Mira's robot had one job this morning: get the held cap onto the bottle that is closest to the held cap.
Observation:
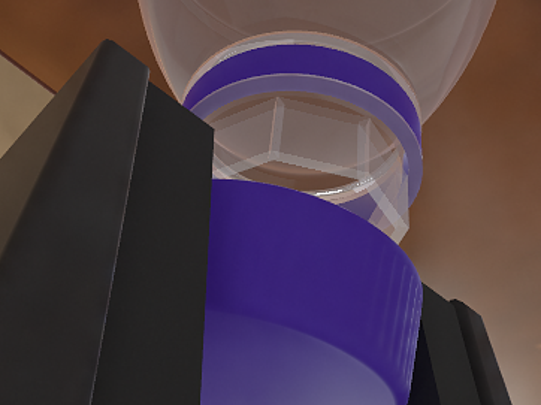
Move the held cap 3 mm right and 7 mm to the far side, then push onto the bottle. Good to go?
Not yet. Swing the held cap's rear end 5° right and 3° to the near side, pivoting on its leading end. Then make that move, and push it straight on.

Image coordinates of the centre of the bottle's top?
[289, 231]

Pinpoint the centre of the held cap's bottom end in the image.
[257, 279]

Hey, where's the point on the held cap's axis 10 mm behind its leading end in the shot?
[237, 369]

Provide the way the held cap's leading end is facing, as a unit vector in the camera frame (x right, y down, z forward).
[0.20, -0.82, 0.54]

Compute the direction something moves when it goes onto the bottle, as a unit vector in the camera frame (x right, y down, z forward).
[0.12, -0.80, 0.59]

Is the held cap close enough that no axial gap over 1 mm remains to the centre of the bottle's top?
no

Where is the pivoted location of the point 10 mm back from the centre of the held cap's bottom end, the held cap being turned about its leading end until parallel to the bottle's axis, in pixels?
[246, 368]

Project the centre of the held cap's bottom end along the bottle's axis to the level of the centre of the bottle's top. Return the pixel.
[267, 192]
